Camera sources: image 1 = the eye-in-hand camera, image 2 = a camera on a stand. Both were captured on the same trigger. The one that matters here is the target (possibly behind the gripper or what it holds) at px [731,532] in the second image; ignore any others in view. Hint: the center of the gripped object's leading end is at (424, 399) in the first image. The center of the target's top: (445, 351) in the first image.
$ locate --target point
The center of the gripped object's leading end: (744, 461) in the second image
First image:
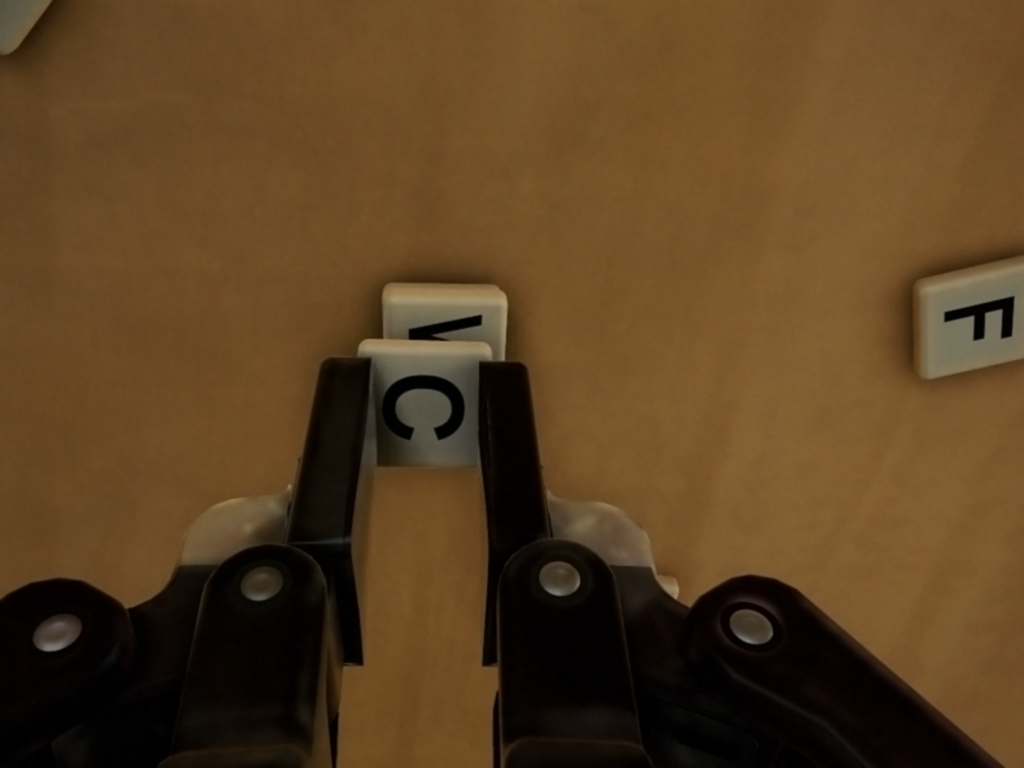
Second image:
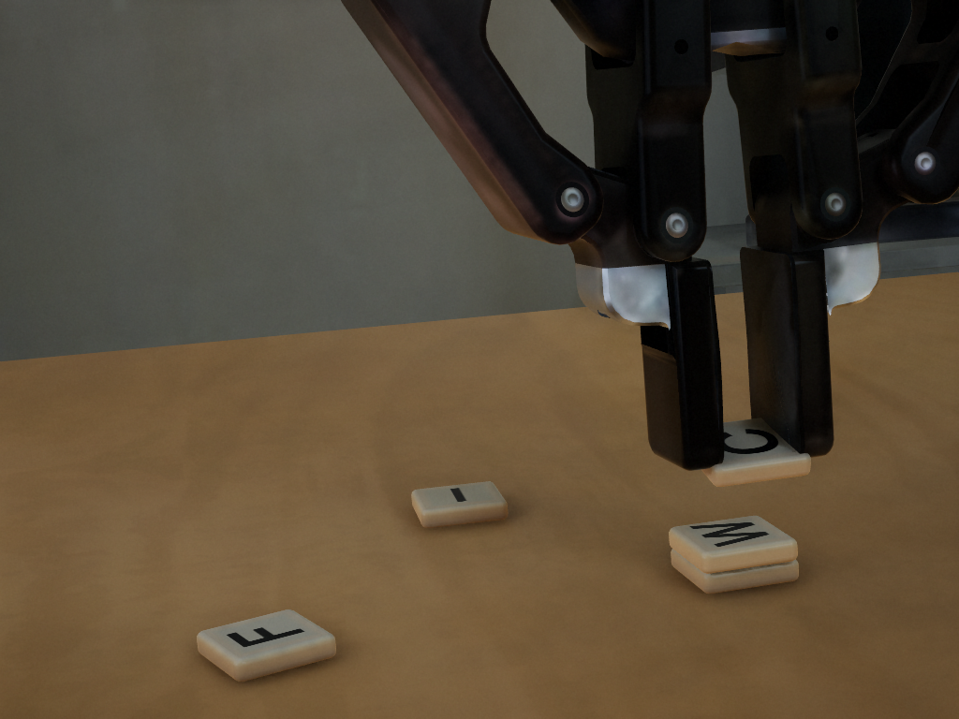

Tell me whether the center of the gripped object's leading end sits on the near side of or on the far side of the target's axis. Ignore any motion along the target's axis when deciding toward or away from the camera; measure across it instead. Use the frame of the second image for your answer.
Far side

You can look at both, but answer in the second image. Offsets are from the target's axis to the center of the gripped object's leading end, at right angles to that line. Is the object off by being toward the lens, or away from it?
Away from the lens, 1.0 mm.

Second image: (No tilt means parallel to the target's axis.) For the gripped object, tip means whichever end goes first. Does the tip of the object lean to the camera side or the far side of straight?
It leans to the far side, by 11°.

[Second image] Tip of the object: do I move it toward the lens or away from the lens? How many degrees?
Toward the lens, 11°

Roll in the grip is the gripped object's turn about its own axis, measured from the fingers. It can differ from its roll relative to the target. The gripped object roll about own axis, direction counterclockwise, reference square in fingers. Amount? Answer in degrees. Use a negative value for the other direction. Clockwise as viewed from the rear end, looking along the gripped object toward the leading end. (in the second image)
-1

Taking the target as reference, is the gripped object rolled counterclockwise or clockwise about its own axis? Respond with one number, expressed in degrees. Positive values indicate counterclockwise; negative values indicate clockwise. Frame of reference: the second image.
-1

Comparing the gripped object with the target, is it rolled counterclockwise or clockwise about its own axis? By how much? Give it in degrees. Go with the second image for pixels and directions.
1° clockwise

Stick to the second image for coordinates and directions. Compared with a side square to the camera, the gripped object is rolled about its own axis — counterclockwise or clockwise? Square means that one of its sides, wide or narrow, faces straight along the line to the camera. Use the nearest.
Counterclockwise

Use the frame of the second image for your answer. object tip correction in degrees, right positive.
4

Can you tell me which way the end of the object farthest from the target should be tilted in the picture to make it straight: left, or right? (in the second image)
Left

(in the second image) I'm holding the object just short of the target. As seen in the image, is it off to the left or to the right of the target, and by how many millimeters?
To the right, 2.9 mm

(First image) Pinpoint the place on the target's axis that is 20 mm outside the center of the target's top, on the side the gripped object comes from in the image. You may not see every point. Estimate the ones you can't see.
(445, 427)

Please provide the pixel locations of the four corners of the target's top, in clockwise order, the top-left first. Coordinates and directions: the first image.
(384, 297), (508, 300), (502, 401), (386, 400)

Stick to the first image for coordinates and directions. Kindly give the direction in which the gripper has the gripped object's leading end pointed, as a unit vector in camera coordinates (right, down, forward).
[-0.07, -0.37, 0.93]

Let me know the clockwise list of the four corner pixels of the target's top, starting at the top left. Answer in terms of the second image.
(666, 526), (758, 513), (799, 539), (702, 554)

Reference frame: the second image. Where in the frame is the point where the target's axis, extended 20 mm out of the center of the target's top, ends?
(726, 428)

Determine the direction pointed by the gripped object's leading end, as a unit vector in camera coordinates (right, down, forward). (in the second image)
[0.02, 0.92, 0.39]

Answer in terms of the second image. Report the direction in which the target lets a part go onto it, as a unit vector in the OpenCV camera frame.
[0.07, 0.98, 0.19]

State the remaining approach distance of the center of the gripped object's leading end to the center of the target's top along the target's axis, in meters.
0.0134 m

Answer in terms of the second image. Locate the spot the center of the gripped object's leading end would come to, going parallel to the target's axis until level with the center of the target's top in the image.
(747, 530)

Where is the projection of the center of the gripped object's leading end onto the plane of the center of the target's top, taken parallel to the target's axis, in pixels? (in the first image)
(426, 350)
